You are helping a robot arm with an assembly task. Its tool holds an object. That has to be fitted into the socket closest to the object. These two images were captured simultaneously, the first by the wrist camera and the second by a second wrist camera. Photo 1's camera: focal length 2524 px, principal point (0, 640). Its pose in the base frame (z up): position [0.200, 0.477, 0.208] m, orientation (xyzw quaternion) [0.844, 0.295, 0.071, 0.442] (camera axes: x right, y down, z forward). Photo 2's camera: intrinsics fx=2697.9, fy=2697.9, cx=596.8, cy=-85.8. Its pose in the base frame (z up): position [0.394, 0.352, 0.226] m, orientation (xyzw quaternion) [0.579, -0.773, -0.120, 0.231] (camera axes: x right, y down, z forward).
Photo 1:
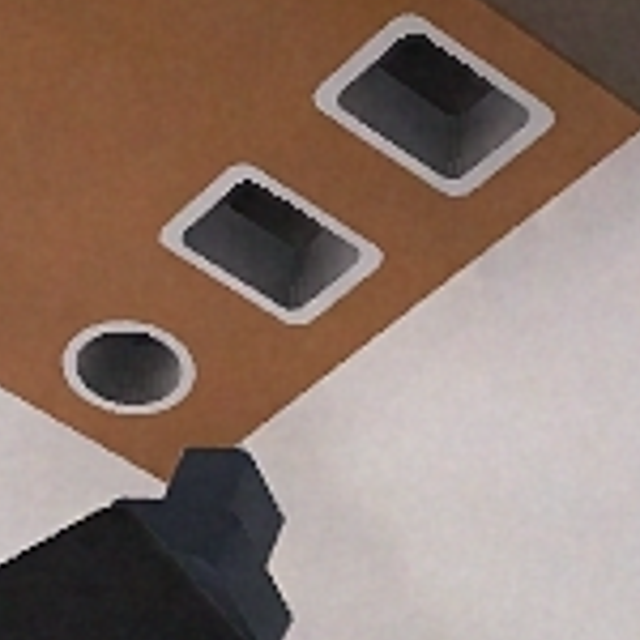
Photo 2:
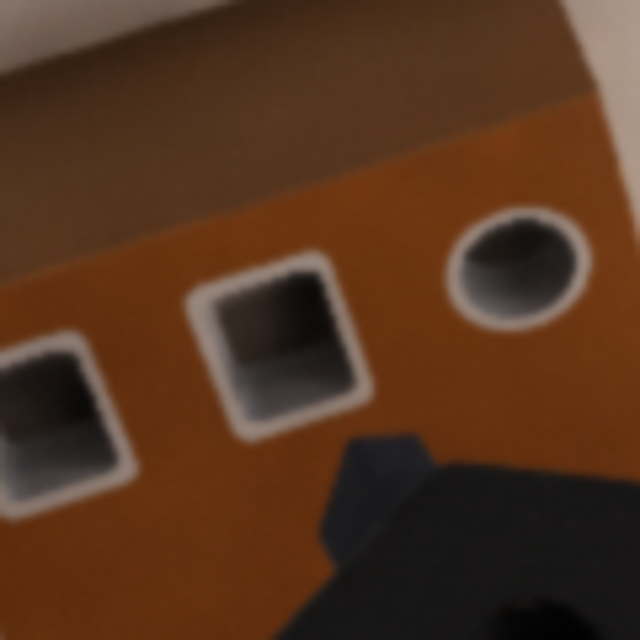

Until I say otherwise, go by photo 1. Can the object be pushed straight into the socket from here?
No. Swing the object's rear end 13 deg right and 6 deg to the near side, pivoting on its leading end. Twist it 31 deg counterclockwise, as seen from its rear end. Shift the object 4.5 mm to the near side. Then guide it straight in.
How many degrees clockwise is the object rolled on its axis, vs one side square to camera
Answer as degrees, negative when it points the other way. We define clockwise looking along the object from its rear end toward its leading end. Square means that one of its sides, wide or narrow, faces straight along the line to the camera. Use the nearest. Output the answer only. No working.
-34
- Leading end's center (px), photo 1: (234, 485)
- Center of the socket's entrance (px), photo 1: (270, 247)
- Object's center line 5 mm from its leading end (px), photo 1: (211, 540)
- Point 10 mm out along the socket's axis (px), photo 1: (260, 342)
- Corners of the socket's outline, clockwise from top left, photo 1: (174, 239), (246, 175), (367, 254), (293, 314)
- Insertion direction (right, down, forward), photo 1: [0.14, -0.79, 0.60]
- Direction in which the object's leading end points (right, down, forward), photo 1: [0.36, -0.80, 0.47]
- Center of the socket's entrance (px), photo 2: (281, 347)
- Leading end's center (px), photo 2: (368, 487)
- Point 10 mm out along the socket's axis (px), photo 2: (298, 433)
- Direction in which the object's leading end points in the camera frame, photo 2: [-0.45, -0.48, 0.76]
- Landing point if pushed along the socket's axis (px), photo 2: (328, 309)
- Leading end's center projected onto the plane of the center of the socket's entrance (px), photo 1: (256, 288)
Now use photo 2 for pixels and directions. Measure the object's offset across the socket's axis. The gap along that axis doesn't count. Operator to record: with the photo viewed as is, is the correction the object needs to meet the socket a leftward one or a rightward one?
Leftward
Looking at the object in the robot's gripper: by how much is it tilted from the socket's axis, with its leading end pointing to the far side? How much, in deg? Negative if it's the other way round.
-6
